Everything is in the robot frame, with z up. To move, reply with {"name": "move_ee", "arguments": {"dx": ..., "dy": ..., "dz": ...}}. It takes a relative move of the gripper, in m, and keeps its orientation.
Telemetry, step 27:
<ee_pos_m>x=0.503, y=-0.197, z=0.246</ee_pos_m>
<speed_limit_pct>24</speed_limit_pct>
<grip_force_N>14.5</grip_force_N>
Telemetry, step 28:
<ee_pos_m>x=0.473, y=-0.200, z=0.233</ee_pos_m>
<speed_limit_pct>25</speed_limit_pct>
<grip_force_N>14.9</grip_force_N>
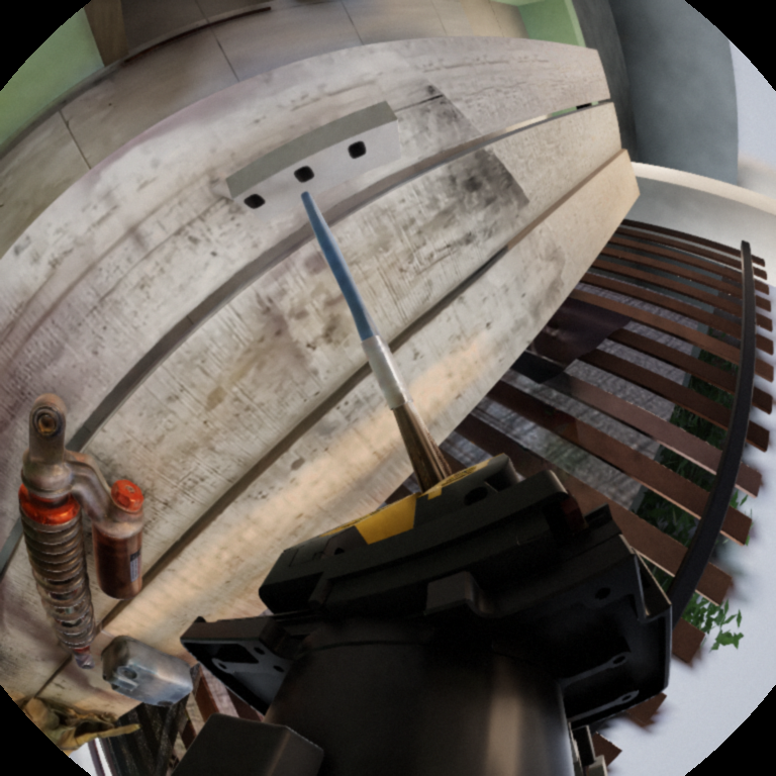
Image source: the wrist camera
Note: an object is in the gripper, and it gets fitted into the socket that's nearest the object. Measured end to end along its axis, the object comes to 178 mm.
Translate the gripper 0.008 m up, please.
{"name": "move_ee", "arguments": {"dx": 0.000, "dy": 0.000, "dz": 0.008}}
